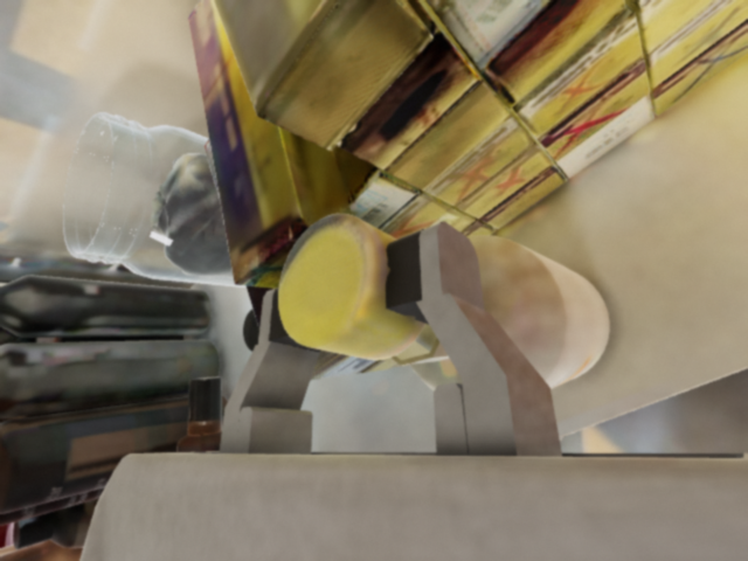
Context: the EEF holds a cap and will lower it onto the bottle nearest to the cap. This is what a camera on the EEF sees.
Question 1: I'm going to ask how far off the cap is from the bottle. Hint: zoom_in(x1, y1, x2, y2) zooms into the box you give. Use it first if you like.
zoom_in(290, 160, 500, 370)
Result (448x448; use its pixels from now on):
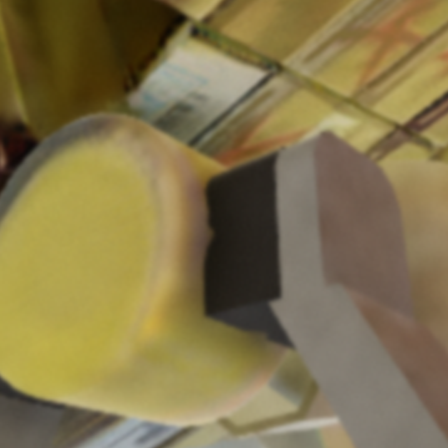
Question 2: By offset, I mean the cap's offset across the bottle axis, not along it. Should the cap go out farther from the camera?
No
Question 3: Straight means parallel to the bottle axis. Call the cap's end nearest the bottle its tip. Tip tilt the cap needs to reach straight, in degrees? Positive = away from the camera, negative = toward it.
+3°
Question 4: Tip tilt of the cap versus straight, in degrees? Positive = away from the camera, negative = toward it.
-3°
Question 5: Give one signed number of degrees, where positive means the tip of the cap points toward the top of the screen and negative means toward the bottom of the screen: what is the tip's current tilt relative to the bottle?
-10
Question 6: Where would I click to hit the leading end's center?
[200, 299]
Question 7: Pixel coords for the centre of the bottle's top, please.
[247, 334]
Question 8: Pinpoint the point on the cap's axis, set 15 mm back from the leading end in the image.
[122, 270]
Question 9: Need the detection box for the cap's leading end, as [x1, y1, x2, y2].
[110, 180, 308, 426]
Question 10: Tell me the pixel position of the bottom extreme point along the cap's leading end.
[176, 426]
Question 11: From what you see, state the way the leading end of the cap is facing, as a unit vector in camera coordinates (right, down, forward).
[0.64, 0.27, 0.72]
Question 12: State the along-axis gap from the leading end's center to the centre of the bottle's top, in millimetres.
7.2
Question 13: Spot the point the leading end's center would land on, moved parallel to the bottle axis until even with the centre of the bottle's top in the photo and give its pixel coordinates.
[231, 302]
